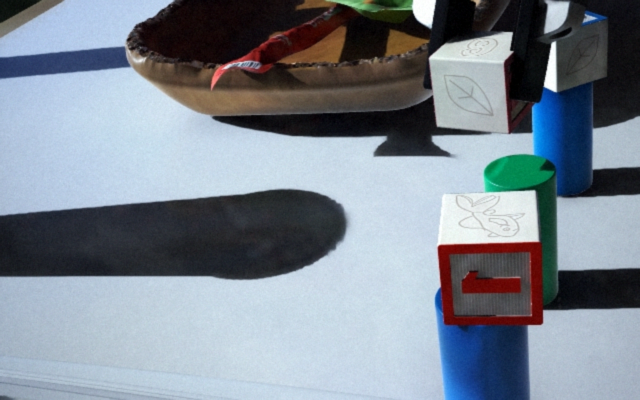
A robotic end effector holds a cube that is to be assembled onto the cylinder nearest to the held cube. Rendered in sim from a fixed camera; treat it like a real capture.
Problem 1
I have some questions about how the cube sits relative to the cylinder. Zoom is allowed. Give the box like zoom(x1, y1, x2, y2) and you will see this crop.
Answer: zoom(370, 10, 600, 240)
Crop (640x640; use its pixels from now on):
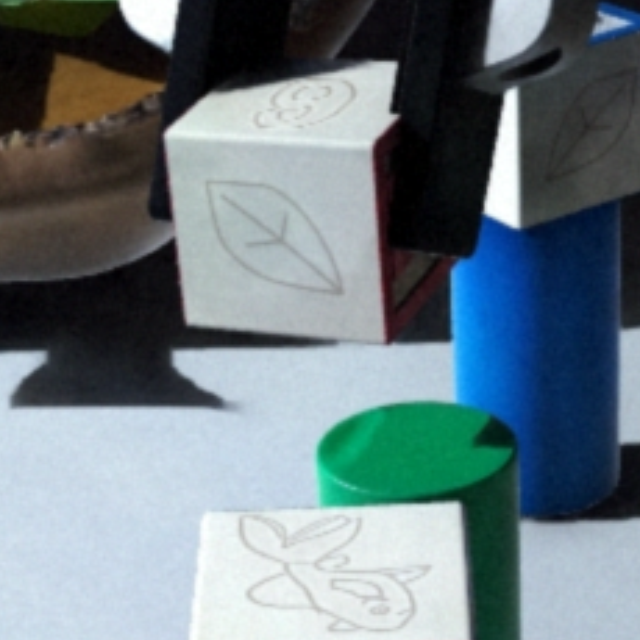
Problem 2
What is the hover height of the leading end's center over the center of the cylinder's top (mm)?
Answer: 22.1
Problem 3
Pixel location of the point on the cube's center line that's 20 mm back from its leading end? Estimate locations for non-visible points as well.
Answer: (315, 164)
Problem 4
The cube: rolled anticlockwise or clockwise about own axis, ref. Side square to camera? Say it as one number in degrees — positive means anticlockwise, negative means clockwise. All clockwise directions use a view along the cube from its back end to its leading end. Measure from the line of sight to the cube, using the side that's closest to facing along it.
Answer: -24
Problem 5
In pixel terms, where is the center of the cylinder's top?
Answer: (416, 445)
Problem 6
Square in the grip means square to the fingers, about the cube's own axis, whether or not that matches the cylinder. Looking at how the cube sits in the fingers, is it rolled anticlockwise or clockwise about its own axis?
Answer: anticlockwise
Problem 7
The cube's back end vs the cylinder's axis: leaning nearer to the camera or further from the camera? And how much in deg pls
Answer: 1° nearer
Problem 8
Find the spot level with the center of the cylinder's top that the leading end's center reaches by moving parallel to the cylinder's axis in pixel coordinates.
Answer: (331, 428)
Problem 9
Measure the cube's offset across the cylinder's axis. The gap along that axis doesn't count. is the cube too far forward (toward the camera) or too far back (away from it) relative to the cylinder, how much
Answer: too far back, 6.4 mm
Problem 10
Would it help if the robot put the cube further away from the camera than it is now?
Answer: No
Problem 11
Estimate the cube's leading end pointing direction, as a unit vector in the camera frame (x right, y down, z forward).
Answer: [0.17, 0.85, 0.49]
